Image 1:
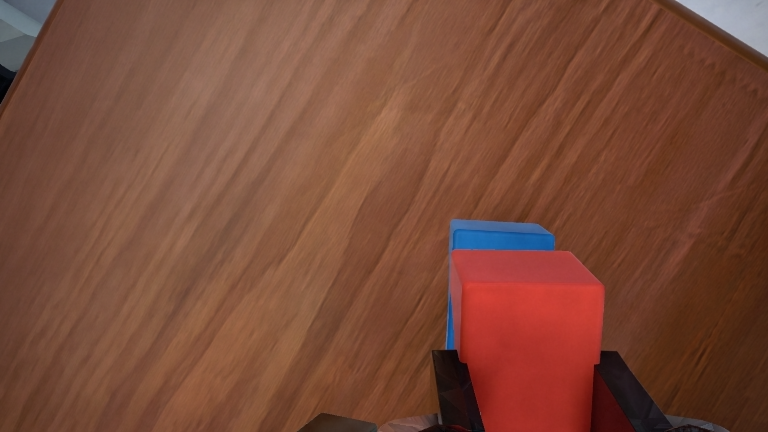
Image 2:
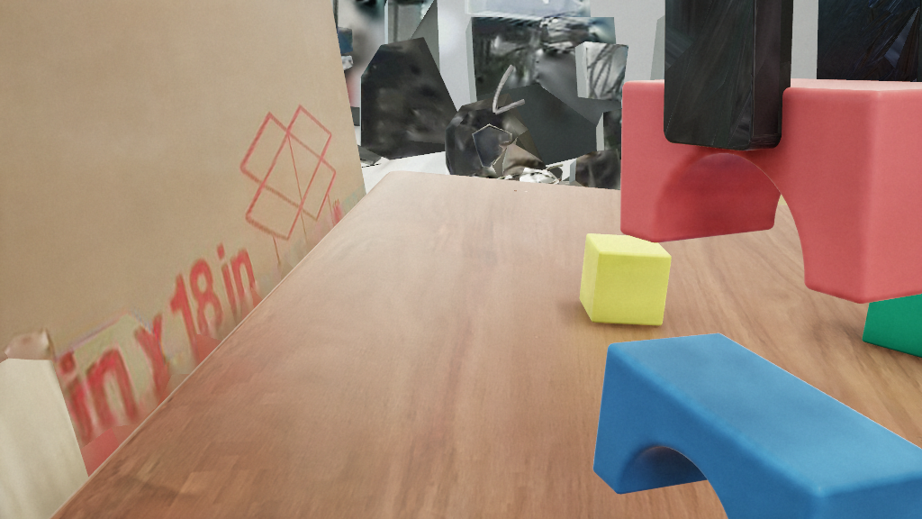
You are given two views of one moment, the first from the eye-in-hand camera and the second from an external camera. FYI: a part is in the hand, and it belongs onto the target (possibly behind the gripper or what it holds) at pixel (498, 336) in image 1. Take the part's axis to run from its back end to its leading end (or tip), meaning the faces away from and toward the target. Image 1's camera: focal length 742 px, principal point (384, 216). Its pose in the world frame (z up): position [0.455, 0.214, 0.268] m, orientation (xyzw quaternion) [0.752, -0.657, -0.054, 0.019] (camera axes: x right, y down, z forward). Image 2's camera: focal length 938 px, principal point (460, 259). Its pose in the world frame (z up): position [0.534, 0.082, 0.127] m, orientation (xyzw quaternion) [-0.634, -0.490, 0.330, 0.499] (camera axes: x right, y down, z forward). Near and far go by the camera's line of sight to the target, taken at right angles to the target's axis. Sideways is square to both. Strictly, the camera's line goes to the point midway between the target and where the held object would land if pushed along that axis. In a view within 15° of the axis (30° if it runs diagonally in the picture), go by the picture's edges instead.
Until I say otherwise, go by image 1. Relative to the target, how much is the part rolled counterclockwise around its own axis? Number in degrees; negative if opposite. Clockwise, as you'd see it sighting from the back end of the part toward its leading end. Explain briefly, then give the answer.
Across its leading end, its midline runs from (446, 364) to (564, 366)
Matched to the target, that would run from (446, 363) to (564, 367)
So it's rolled about 2° counterclockwise
So: +2
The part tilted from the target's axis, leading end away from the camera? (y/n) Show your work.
Leading end at (505, 365)
20 mm back along its center line: (519, 400)
If it were straight, that would be at (515, 392)
The difference has a component of 9.5 px away from the camera
At about 4.36 px/mm, that's 9.5 / 4.36 = 2.2 mm
Its back end leans asin(2.2 / 20) = 6° that way, so its leading end points towards the camera
So: No
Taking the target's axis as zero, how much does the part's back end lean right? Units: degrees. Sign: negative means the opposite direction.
+1
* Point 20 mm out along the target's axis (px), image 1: (505, 356)
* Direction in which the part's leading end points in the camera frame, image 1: [0.01, -0.20, 0.98]
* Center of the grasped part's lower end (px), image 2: (785, 255)
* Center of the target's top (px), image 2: (759, 396)
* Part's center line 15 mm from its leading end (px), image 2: (791, 169)
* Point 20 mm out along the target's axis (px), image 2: (778, 291)
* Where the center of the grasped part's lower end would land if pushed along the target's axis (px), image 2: (761, 394)
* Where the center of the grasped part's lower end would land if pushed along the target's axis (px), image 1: (495, 337)
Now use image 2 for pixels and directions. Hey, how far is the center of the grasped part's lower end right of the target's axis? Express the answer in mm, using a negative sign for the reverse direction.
+0.3
